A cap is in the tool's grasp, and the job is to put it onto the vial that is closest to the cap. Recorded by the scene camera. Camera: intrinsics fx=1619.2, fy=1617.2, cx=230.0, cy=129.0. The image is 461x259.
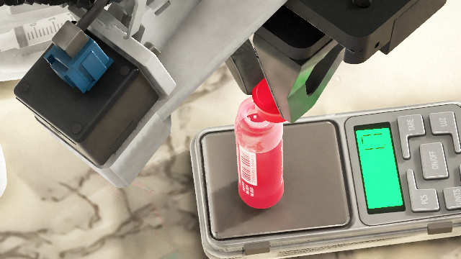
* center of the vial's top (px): (258, 111)
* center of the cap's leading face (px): (276, 105)
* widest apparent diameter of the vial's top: 41 px
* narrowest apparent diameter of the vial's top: 34 px
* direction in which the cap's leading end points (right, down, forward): [0.03, 0.52, 0.85]
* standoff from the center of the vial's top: 9.9 mm
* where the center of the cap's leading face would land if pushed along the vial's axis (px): (276, 119)
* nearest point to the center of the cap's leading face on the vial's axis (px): (257, 97)
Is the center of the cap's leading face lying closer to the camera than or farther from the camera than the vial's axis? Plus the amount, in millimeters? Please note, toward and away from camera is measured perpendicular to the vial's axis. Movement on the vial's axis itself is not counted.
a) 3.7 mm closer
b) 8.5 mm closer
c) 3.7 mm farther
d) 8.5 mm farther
a
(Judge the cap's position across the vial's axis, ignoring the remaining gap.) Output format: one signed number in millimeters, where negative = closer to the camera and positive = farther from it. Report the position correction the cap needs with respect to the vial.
3.7
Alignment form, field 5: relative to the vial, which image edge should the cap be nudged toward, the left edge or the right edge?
Left edge
